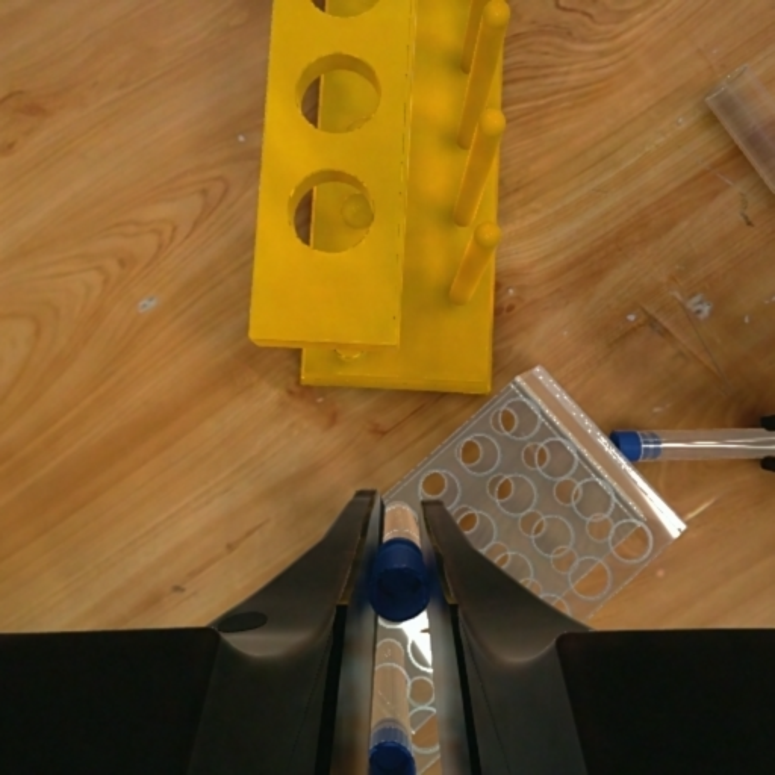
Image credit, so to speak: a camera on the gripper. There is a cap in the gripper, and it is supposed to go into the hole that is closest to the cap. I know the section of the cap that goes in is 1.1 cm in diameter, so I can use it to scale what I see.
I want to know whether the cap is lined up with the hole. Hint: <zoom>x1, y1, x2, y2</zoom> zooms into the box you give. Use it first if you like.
<zoom>300, 480, 460, 640</zoom>
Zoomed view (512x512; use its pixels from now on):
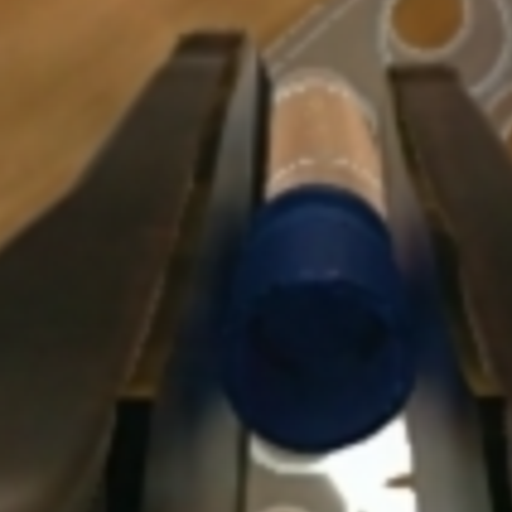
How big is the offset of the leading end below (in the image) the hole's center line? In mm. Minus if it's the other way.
-2.3
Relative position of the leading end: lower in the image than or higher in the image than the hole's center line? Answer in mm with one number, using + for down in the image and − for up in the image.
-2.3
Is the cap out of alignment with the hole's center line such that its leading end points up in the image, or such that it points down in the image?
up
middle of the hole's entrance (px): (324, 230)
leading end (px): (318, 241)
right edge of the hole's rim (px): (393, 231)
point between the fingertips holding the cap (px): (315, 36)
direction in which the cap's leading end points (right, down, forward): [0.03, -0.19, 0.98]
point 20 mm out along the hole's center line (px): (326, 291)
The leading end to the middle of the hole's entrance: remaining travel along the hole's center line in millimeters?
Hard to tell when looking along the axis: about 10 to 26 mm. A look from the side would settle it.
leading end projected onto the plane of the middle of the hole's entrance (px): (317, 202)
